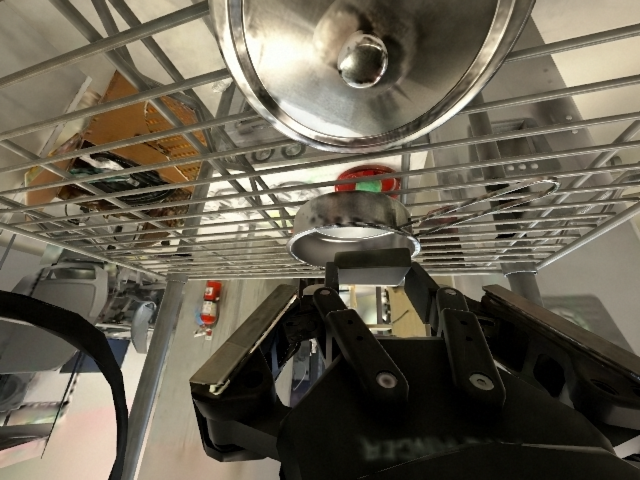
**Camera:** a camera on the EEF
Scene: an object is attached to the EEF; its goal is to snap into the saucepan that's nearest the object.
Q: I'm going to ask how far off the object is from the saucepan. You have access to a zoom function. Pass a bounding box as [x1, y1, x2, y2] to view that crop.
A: [200, 110, 540, 450]
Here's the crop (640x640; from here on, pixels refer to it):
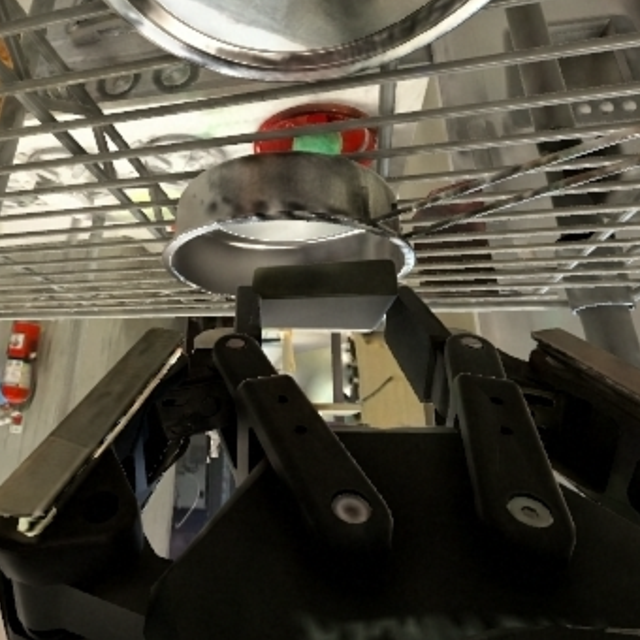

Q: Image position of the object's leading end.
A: [321, 279]

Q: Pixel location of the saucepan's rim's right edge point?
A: [402, 269]

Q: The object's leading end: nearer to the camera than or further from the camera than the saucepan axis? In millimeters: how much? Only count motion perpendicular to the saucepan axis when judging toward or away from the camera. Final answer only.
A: Nearer, 11.5 mm

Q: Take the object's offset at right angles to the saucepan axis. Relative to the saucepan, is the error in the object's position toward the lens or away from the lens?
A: Toward the lens

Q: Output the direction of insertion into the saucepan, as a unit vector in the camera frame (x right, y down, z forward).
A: [0.05, -0.92, 0.39]

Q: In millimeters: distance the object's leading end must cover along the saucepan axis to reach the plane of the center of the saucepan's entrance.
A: 7.9 mm

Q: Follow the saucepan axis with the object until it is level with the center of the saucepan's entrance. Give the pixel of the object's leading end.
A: [321, 259]

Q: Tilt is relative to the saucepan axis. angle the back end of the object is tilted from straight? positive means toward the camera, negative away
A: +6°

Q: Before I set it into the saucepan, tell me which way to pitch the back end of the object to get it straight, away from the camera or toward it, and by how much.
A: Away from the camera by 6°

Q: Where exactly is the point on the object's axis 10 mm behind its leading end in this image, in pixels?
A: [324, 304]

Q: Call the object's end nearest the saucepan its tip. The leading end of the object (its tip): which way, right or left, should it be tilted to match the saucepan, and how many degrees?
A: Right, 3°

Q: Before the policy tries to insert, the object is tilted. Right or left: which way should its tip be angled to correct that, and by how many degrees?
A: Right, 3 degrees

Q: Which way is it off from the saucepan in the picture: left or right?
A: Right
